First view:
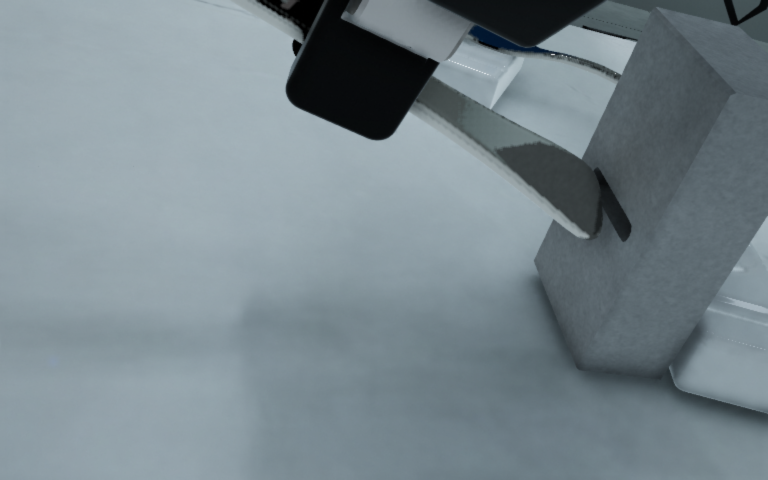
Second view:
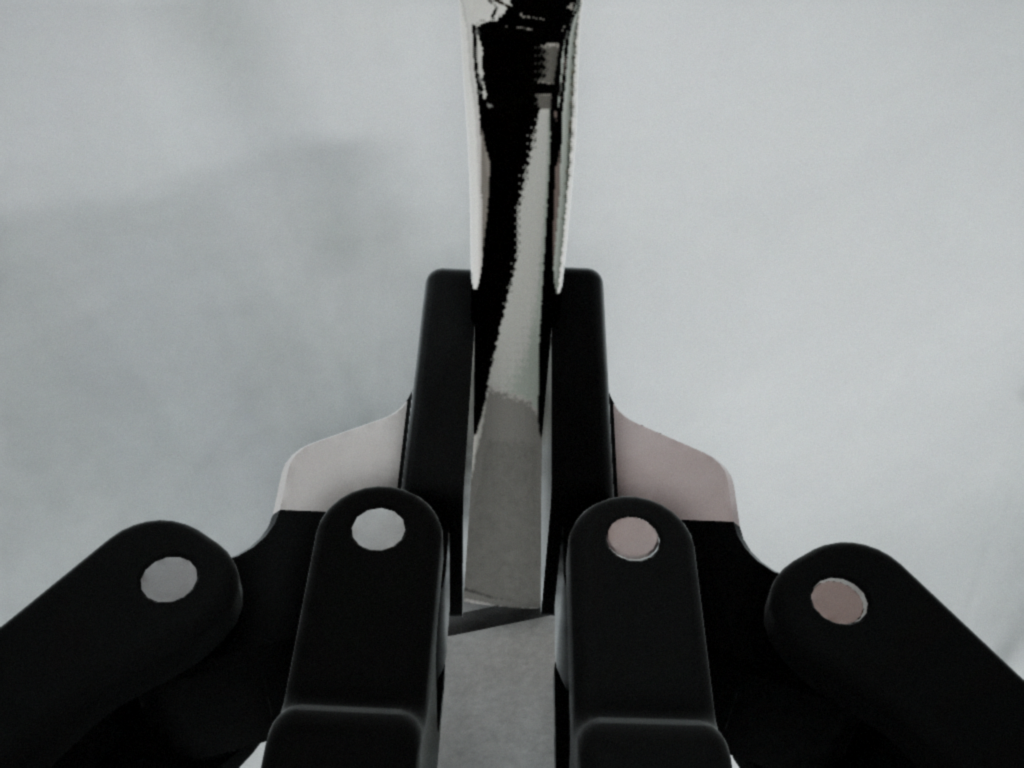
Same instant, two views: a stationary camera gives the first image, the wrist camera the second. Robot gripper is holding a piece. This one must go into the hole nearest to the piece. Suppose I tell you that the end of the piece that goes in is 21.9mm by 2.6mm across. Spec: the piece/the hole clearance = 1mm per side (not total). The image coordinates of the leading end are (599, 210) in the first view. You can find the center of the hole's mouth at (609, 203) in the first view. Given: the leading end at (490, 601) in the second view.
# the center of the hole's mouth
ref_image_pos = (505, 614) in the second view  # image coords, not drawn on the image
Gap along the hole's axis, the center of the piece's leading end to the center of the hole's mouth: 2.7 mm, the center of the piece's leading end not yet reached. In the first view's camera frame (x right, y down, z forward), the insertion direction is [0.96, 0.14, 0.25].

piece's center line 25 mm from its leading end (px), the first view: (507, 153)
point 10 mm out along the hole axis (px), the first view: (567, 195)
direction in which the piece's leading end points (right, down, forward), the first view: [0.82, 0.44, 0.35]
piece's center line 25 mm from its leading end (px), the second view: (492, 523)
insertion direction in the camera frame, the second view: [0.11, 0.82, 0.57]
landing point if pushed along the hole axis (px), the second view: (492, 612)
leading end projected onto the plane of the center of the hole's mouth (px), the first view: (611, 212)
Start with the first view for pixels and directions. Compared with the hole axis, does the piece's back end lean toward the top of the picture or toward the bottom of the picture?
up
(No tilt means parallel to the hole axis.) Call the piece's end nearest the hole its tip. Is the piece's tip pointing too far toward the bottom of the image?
Yes
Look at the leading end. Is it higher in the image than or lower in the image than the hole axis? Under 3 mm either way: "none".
none
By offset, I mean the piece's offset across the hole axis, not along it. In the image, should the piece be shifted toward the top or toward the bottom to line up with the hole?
Toward the top
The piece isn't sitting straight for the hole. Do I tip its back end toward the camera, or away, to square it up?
Away
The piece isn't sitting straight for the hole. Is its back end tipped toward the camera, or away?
Toward
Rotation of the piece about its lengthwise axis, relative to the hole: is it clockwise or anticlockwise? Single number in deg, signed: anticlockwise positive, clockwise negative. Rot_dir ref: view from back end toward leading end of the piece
-17
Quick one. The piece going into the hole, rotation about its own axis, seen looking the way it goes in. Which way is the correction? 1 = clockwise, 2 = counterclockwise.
2
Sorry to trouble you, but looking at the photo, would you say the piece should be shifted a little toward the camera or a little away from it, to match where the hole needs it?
away
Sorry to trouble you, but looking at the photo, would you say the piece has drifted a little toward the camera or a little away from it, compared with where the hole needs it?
toward
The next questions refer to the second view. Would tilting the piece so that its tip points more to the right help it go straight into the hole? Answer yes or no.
yes
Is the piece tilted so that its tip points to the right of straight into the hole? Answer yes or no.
no
